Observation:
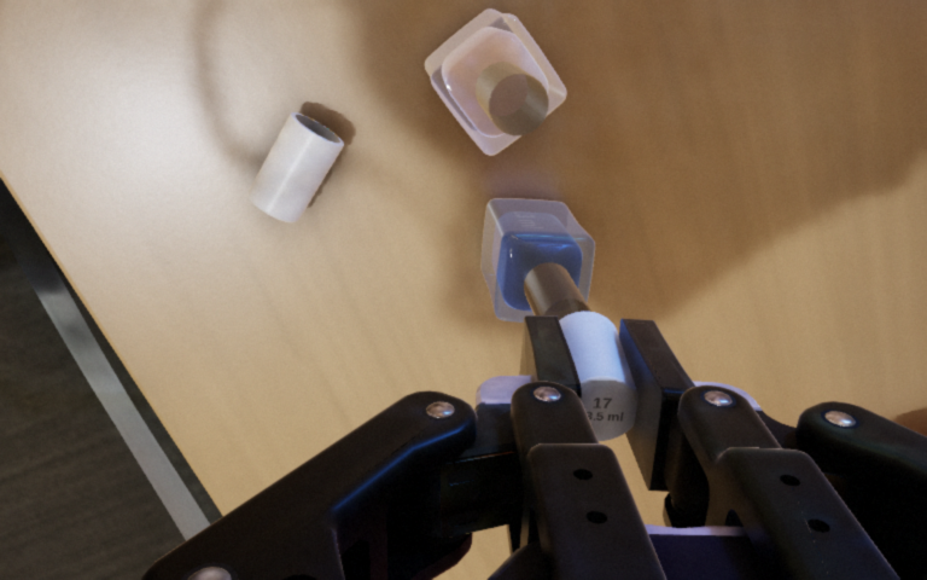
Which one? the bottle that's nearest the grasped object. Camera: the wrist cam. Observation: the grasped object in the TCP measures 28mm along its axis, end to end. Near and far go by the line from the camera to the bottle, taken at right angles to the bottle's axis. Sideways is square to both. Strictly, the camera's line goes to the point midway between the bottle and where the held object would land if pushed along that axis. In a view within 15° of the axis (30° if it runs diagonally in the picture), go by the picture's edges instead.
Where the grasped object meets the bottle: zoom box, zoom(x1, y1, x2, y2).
zoom(490, 270, 660, 440)
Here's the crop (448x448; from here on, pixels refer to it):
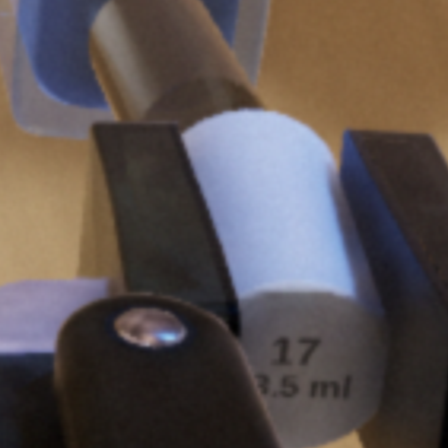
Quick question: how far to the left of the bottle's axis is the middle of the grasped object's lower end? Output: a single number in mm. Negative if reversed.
-1
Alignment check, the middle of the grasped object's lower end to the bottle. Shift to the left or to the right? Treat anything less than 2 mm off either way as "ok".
ok
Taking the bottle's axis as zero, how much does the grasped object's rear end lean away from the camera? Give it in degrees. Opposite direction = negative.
1
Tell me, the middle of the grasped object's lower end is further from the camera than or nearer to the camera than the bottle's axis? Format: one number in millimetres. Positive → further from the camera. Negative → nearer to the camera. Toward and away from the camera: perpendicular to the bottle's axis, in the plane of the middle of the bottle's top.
4
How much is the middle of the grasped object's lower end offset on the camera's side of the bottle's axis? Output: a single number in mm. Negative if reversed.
-4
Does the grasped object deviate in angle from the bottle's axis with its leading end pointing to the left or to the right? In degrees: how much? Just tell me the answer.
Right, 7 degrees
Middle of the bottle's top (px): [204, 142]
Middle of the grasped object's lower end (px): [243, 191]
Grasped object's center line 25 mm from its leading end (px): [287, 353]
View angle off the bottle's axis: 29 degrees
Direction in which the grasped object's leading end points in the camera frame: [0.00, -0.45, 0.89]
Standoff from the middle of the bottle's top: 5 mm
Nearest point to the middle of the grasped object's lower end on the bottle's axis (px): [215, 164]
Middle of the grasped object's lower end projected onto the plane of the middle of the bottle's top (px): [231, 169]
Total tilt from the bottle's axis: 7 degrees
